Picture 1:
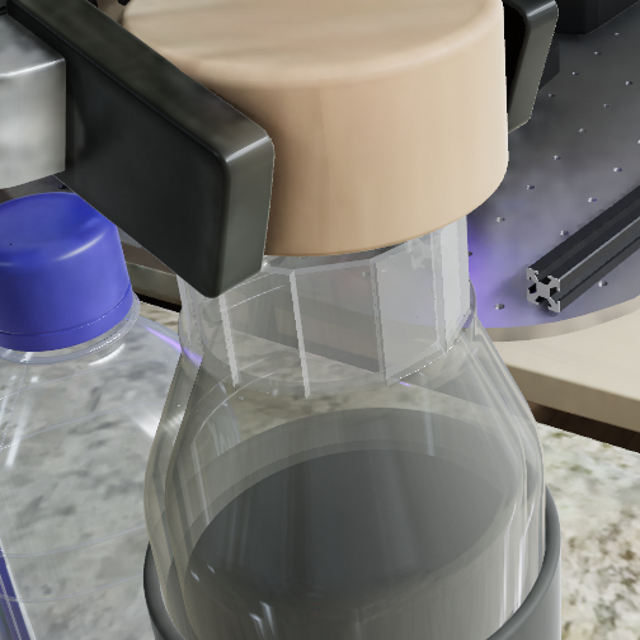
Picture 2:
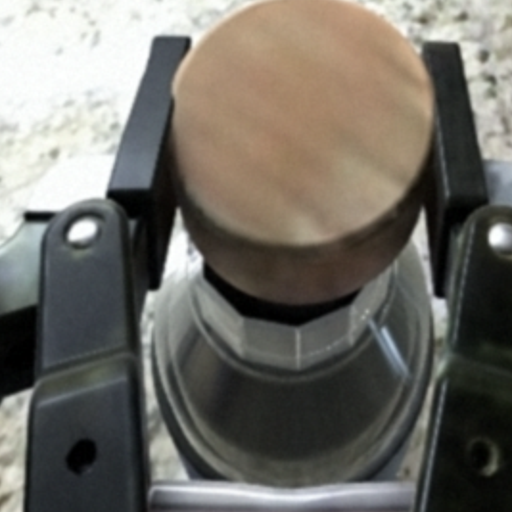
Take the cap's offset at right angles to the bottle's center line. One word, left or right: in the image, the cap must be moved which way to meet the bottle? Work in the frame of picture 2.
left

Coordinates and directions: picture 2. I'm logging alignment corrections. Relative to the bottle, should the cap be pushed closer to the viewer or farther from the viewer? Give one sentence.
It should be pushed closer to the viewer.

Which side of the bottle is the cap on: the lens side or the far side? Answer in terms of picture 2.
the far side

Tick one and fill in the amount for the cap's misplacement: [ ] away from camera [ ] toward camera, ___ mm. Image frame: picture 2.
Away from camera, 6 mm
